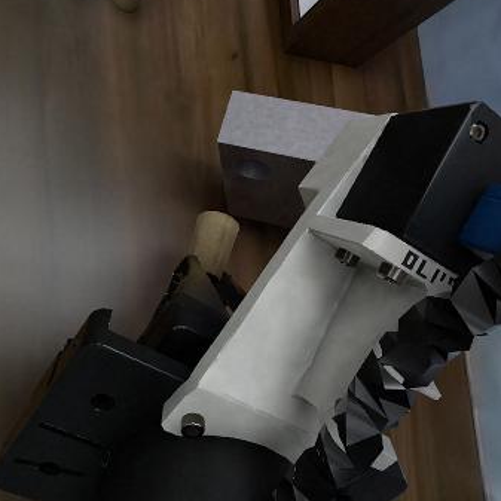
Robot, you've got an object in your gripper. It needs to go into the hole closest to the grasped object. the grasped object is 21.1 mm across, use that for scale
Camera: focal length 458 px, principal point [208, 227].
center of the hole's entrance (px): [252, 169]
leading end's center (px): [218, 222]
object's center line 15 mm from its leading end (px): [210, 249]
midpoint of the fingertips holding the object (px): [202, 274]
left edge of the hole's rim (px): [231, 163]
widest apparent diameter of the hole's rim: 43 px
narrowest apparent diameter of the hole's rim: 19 px
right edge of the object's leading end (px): [239, 228]
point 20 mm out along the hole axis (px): [242, 204]
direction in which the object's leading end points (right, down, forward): [0.25, -0.84, 0.48]
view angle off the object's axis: 60 degrees
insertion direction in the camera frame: [0.27, -0.92, 0.30]
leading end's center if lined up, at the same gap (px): [235, 229]
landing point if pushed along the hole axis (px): [235, 162]
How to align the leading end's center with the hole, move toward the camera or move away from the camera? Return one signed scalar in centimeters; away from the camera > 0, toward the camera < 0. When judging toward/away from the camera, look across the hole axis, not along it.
0.22
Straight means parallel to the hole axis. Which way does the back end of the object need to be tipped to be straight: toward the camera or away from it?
The back end needs to be tipped away from the camera.
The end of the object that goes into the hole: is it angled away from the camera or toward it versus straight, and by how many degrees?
Away from the camera, 12°
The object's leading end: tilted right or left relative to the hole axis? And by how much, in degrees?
1 degree left
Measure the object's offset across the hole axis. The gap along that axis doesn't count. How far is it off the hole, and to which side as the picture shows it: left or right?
9.0 mm to the left
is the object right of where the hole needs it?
no
